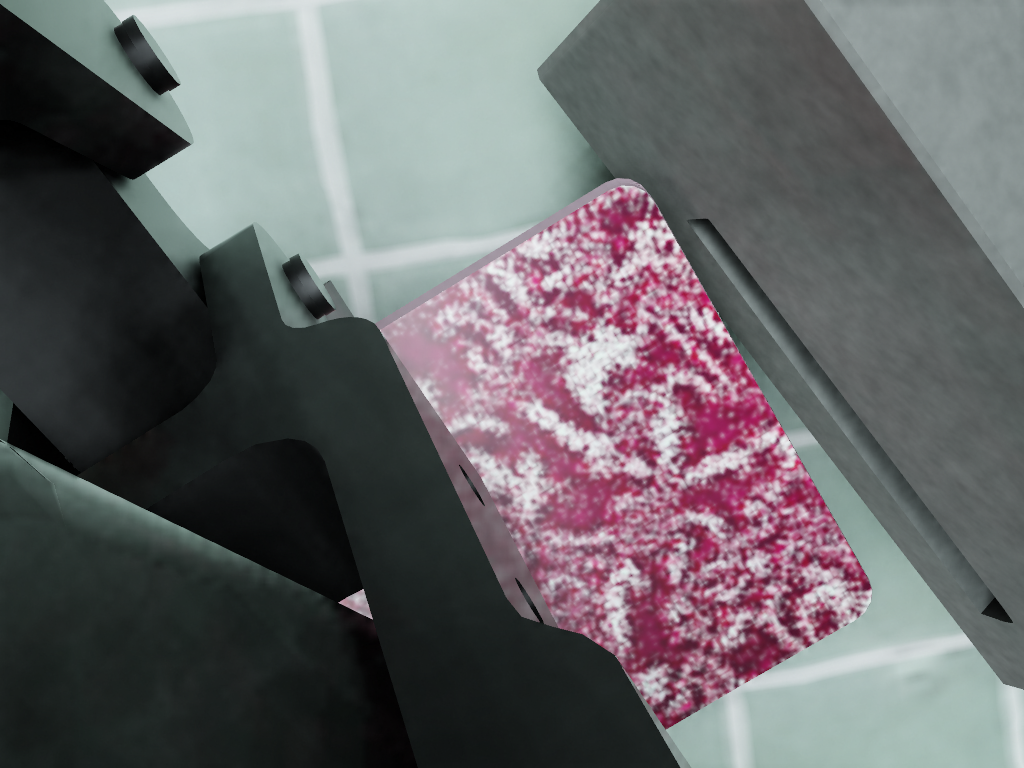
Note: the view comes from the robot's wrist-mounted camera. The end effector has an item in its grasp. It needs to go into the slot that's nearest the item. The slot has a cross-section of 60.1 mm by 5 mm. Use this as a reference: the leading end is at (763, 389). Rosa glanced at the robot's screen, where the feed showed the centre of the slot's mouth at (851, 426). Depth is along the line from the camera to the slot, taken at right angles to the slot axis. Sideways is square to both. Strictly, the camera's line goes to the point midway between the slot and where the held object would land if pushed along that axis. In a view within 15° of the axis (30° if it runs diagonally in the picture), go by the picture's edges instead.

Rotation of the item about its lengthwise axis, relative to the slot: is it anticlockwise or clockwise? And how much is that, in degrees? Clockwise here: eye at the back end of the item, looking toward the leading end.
2° clockwise
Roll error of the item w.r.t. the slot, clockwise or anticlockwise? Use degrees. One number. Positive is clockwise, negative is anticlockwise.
2
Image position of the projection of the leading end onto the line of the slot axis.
(824, 454)
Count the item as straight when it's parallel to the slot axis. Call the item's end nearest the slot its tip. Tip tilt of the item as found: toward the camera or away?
As found, the tip is tilted 13° toward the camera.
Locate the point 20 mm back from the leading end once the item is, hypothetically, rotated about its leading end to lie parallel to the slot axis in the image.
(641, 508)
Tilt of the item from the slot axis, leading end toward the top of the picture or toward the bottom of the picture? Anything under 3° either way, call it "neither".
down
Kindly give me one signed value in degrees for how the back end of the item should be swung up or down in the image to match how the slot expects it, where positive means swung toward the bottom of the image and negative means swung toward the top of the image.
+13°
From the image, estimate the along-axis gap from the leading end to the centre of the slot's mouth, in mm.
4.9
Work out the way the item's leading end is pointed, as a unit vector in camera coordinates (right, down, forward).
[0.85, -0.52, 0.00]
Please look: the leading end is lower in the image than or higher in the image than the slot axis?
higher
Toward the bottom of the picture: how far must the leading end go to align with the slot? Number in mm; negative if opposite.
9.8
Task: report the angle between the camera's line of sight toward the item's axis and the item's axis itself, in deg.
79
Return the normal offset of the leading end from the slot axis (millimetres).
9.9
